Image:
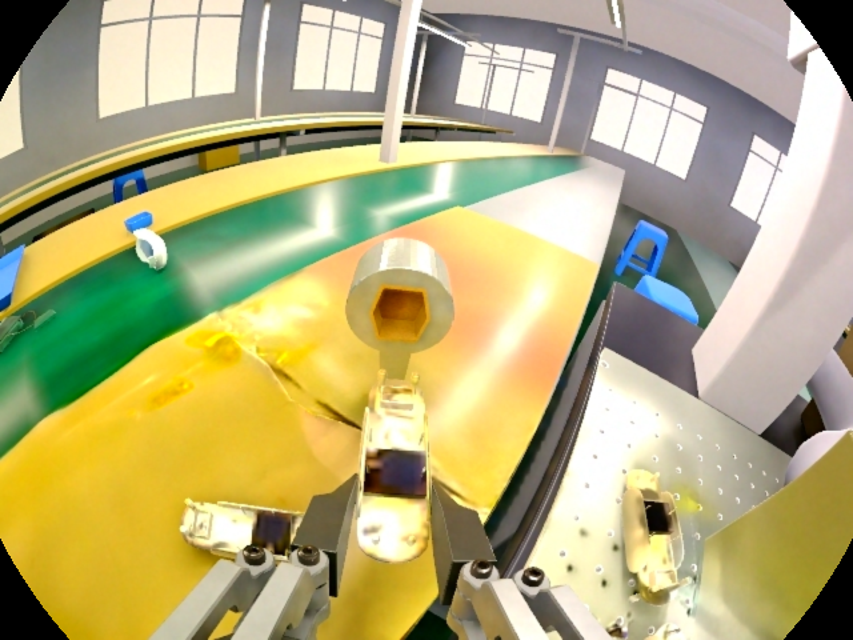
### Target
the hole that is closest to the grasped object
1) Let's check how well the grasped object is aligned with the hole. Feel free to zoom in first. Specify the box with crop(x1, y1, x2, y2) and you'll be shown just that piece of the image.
crop(150, 180, 610, 640)
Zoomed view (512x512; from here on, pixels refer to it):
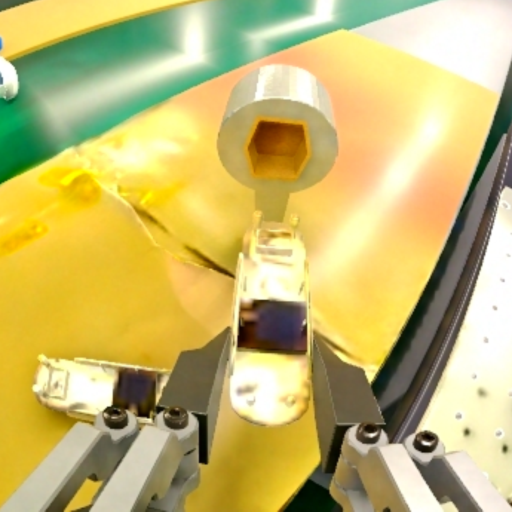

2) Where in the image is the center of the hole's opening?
[277, 150]

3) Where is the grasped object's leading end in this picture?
[274, 222]

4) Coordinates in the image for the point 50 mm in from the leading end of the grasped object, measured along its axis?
[271, 318]

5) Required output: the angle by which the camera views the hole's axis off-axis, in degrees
37.4 degrees

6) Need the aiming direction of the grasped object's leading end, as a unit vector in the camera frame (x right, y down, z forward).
[-0.03, -0.64, 0.77]

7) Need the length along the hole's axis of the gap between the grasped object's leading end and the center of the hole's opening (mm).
28 mm

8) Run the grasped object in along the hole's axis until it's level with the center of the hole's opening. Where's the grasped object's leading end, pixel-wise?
[275, 183]

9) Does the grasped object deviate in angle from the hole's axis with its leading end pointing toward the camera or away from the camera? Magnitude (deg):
toward, 1.6 degrees

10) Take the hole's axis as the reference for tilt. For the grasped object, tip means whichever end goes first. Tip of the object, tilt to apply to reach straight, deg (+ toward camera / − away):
-1.6°

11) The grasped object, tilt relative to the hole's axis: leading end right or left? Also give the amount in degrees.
right, 0.3 degrees

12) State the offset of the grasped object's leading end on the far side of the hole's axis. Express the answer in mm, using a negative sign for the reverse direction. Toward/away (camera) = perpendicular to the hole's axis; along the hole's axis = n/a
+22

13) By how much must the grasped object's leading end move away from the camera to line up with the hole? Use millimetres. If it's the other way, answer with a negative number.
-22

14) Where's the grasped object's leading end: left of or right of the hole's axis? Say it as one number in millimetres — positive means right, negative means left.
0
